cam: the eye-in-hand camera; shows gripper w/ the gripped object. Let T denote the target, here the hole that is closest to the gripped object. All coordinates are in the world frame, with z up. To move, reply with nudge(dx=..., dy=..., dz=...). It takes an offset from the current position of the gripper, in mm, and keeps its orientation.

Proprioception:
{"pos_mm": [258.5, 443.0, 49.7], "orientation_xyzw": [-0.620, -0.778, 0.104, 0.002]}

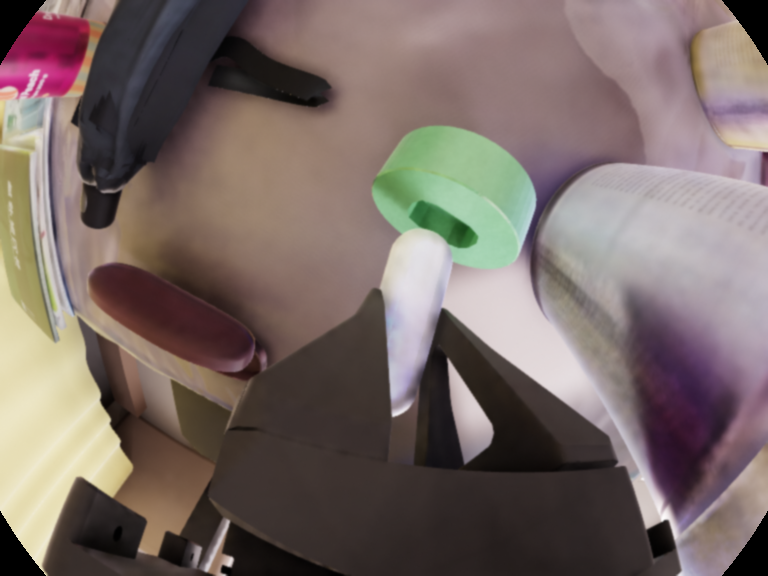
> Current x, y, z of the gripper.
[258.5, 443.0, 49.7]
